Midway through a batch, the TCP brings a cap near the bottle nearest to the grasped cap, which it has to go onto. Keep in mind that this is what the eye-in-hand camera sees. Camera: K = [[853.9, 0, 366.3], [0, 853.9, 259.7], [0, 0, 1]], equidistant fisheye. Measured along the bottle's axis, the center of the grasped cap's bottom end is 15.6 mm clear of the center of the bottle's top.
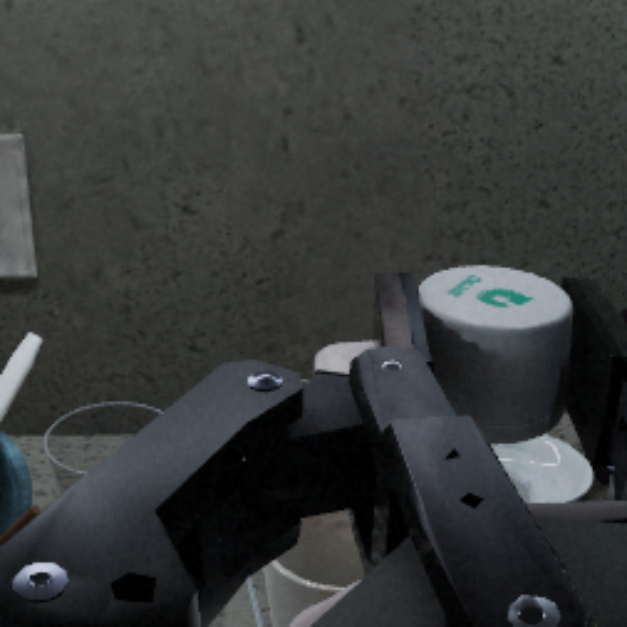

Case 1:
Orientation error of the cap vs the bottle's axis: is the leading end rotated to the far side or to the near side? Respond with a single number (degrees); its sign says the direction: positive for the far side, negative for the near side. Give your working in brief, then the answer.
Leading end at (483, 399)
20 mm back along its center line: (493, 309)
If it were straight, that would be at (493, 308)
The difference has a component of 0.8 px to the near side
At about 2.14 px/mm, that's 0.8 / 2.14 = 0.4 mm
Its upper end leans asin(0.4 / 20) = 1° that way, so its leading end points to the far side
Answer: 1
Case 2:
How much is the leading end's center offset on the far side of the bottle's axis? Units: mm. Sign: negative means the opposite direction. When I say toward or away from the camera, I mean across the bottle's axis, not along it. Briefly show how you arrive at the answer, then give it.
Leading end at (483, 399), bottle at (473, 498)
Gap along the axis ≈ 15.6 mm
Pushed straight on, it lands at (475, 464)
Its miss has a component of 34.4 px to the far side
Scale that way ≈ 2.84 px/mm
Offset = 34.4 / 2.84 = 12.1 mm
Answer: 12.1
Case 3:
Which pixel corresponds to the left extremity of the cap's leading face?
(402, 390)
